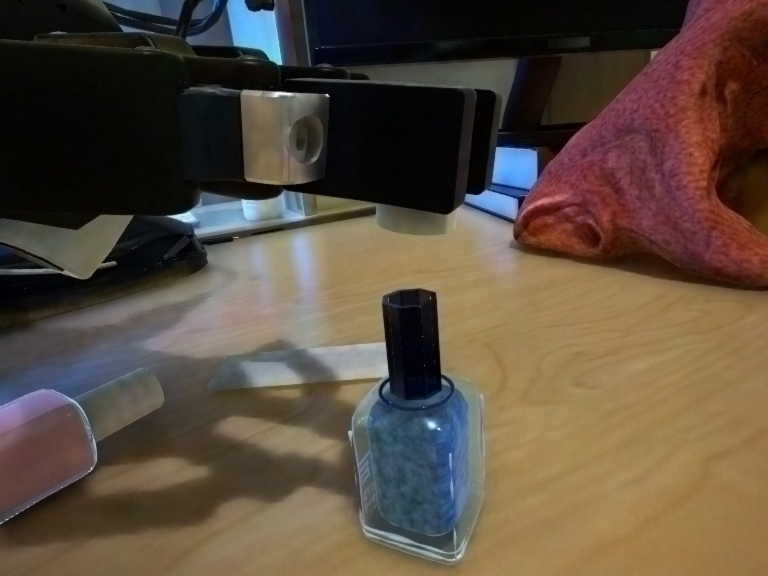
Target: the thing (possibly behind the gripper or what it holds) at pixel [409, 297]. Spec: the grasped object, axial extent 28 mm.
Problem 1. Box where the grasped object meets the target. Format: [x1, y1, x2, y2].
[370, 190, 520, 340]
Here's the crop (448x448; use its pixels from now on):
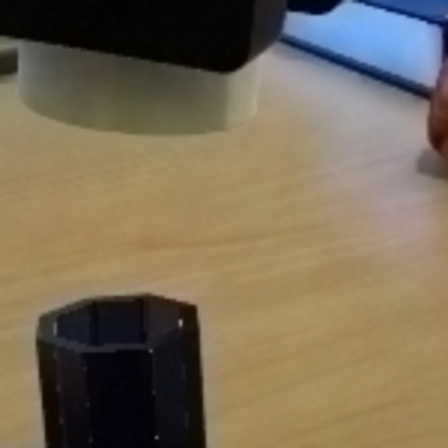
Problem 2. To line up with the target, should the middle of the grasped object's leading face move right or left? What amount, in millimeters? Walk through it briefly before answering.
Bottom at (135, 102), target at (118, 321)
Gap along the axis ≈ 17.4 mm
Pushed straight on, it lands at (150, 322)
Its miss has a component of 32.7 px right
Scale that way ≈ 12.76 px/mm
Offset = 32.7 / 12.76 = 2.6 mm
So: Left, 2.6 mm
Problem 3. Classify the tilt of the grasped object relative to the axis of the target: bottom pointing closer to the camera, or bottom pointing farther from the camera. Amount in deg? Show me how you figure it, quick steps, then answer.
If it were straight, the grasped object would be seen about 79° from end-on
It's seen about 75° from end-on
Its top leans 79 - 75 = 4° closer to the camera, so its bottom points farther from the camera
So: Farther, 4°
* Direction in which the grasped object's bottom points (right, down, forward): [-0.06, 0.92, 0.39]
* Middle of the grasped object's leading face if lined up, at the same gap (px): (101, 103)
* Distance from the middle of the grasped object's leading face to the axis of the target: 2.7 mm
